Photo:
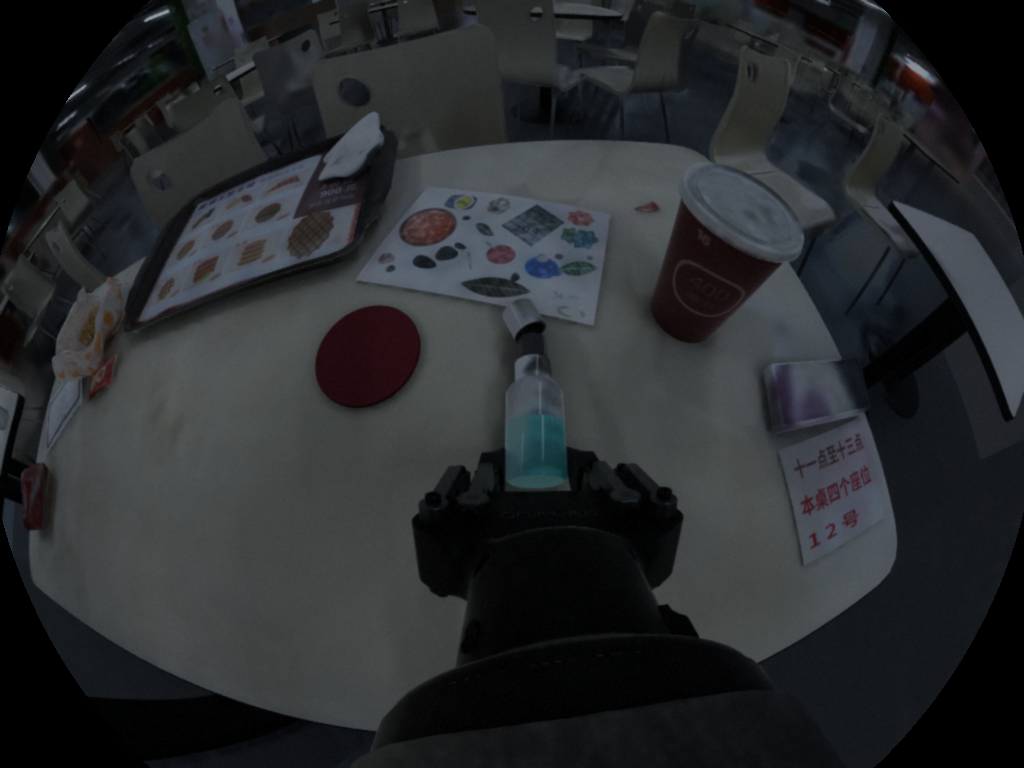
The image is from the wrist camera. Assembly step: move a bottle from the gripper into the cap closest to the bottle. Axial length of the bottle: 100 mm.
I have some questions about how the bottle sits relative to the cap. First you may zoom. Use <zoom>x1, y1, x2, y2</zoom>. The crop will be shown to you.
<zoom>450, 300, 590, 440</zoom>
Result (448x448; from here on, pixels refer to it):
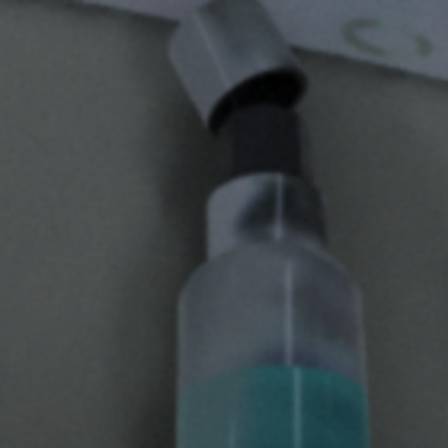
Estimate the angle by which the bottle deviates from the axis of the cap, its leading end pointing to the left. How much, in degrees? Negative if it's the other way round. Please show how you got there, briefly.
Leading end at (264, 130)
50 mm back along its center line: (271, 336)
If it were straight, that would be at (371, 323)
The difference has a component of 91.9 px to the left
At about 4.99 px/mm, that's 91.9 / 4.99 = 18.4 mm
Its rear end leans asin(18.4 / 50) = 22° that way, so its leading end points to the right
Answer: -22
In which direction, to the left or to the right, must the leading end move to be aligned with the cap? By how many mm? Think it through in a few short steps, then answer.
Leading end at (264, 130), cap at (258, 103)
Gap along the axis ≈ 6.9 mm
Pushed straight in, it lands at (250, 106)
Its miss has a component of 8.4 px to the left
Scale that way ≈ 4.5 px/mm
Offset = 8.4 / 4.5 = 1.9 mm
Answer: right, 1.9 mm
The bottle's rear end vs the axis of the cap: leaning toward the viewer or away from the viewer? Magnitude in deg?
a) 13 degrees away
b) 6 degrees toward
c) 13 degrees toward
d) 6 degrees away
c
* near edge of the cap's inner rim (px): (246, 83)
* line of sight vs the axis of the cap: 62 degrees
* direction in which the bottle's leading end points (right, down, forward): [0.00, -0.87, 0.49]
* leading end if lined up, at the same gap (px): (272, 127)
